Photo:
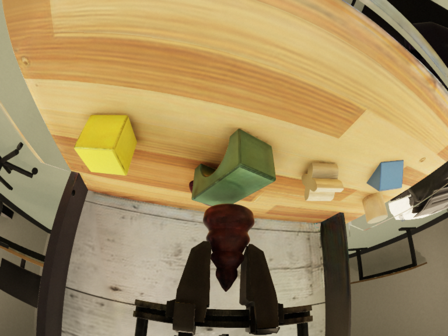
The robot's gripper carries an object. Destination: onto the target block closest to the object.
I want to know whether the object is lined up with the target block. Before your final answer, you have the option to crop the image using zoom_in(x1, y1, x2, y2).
zoom_in(140, 130, 320, 310)
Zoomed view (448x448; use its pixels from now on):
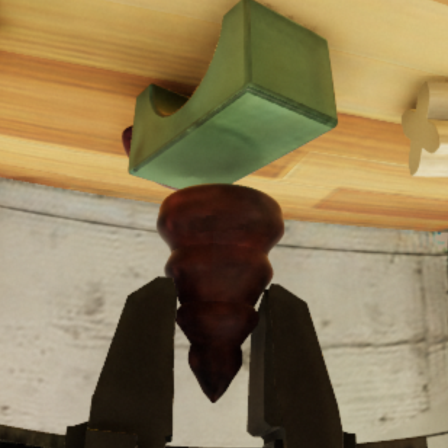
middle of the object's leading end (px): (221, 201)
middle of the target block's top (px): (223, 154)
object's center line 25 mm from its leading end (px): (217, 293)
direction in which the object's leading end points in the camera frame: [0.04, -0.84, 0.53]
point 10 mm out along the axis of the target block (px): (222, 188)
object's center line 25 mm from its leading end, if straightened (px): (218, 293)
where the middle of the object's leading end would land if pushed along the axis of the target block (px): (222, 158)
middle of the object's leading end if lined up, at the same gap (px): (222, 198)

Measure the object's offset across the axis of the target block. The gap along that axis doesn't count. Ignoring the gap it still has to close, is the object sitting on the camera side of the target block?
No

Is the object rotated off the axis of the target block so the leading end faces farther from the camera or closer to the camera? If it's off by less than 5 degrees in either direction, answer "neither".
neither

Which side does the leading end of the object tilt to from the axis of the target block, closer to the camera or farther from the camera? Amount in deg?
0 degrees
